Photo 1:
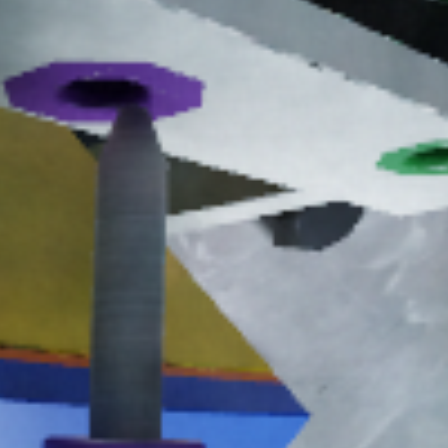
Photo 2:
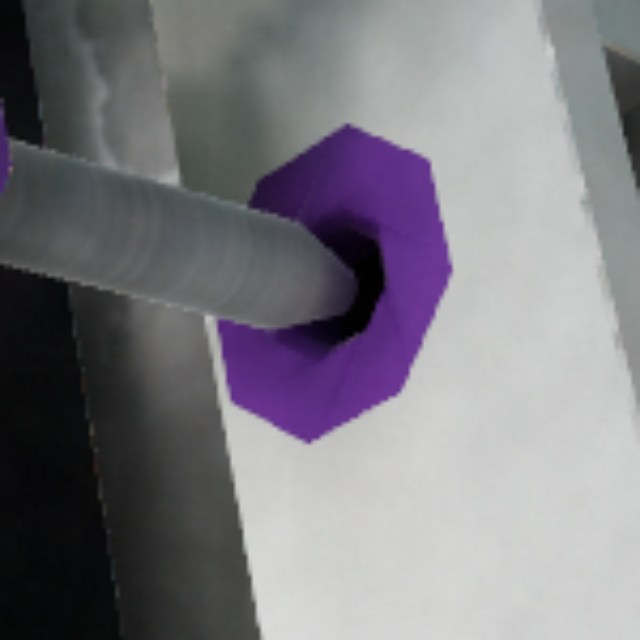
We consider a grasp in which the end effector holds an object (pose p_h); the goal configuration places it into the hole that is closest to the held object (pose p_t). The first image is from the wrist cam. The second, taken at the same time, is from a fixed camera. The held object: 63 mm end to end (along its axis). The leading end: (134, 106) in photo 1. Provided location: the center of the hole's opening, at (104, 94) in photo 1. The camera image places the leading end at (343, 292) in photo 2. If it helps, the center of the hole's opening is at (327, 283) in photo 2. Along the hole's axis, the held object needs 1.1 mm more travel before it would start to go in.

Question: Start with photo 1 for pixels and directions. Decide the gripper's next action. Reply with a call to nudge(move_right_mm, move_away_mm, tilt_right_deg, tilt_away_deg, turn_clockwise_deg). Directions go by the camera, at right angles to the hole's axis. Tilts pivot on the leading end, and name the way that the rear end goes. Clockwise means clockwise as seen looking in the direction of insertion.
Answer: nudge(-2.6, 0.1, 1, -4, 0)
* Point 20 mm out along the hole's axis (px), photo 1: (102, 326)
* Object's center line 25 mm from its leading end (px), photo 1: (125, 400)
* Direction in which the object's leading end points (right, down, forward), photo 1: [0.02, -0.94, 0.33]
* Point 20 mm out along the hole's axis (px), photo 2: (62, 184)
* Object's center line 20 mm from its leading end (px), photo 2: (59, 215)
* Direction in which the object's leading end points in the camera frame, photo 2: [0.70, 0.11, 0.70]
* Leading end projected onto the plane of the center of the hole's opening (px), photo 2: (357, 297)
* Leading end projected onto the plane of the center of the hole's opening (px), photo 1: (134, 94)
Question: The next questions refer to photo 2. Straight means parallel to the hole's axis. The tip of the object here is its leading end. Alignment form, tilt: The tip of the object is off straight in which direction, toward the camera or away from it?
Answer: The tip is off straight by 1.8° toward the camera.
